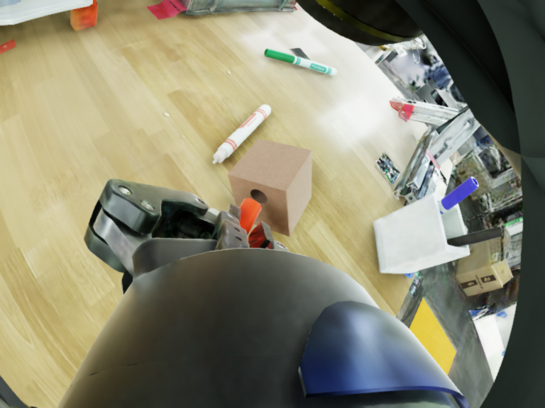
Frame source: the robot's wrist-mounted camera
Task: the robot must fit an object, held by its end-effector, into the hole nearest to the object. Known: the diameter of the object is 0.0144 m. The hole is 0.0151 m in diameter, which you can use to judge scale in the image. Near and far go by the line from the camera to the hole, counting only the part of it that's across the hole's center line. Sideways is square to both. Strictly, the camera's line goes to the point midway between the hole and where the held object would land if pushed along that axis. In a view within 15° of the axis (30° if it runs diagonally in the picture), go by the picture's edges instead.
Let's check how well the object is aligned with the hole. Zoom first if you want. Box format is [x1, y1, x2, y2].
[210, 160, 310, 260]
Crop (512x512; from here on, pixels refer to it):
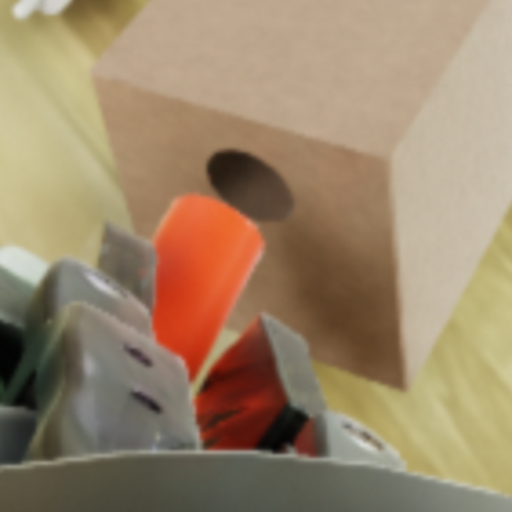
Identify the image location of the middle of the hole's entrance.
[250, 186]
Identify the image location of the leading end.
[218, 225]
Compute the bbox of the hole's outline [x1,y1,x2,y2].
[207, 149, 293, 222]
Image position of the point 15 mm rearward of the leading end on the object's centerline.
[171, 312]
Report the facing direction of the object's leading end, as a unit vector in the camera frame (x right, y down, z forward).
[0.40, -0.79, 0.47]
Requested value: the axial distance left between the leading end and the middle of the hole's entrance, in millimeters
14.5 mm
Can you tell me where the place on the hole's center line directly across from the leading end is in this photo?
[202, 253]
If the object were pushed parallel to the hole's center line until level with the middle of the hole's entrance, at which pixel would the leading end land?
[266, 157]
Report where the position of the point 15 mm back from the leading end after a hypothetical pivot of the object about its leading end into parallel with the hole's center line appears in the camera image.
[164, 301]
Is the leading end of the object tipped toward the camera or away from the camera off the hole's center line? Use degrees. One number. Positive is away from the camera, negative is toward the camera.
-6
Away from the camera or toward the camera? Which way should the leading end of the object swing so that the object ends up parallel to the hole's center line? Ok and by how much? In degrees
away, 6°
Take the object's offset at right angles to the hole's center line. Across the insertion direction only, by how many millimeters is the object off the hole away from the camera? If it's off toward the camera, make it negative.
-8.7 mm
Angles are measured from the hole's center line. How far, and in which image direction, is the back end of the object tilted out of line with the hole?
6° to the right
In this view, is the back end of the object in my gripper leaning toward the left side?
No
